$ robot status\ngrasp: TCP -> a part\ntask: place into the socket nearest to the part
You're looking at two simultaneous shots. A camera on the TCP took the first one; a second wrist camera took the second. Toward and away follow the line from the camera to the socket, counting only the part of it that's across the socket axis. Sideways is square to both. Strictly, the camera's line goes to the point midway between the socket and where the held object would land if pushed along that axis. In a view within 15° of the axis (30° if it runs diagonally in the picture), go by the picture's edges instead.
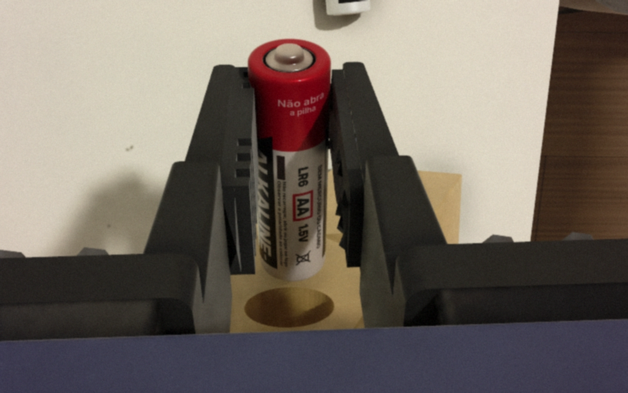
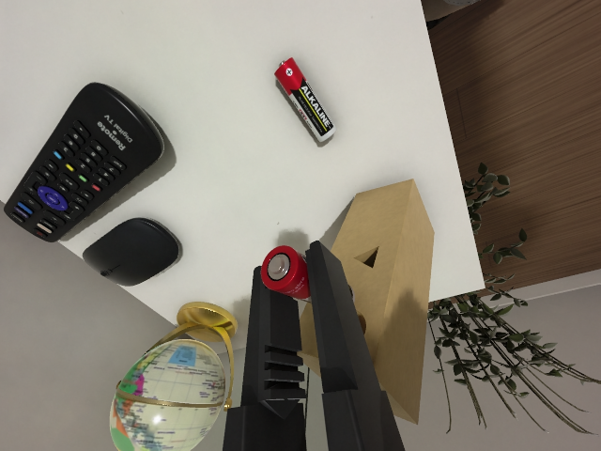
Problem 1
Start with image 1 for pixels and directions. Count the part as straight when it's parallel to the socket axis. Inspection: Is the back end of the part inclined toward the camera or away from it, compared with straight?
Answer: The back end is inclined 24° toward the camera.
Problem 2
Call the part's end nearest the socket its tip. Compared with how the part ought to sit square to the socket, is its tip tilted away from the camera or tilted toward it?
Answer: Away from the camera
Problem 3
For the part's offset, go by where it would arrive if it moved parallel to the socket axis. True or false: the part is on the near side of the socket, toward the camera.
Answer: False
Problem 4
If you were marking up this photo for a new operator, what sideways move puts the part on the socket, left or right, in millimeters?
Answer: Left, 0.9 mm
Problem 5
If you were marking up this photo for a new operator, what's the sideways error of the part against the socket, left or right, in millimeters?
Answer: Right, 0.9 mm
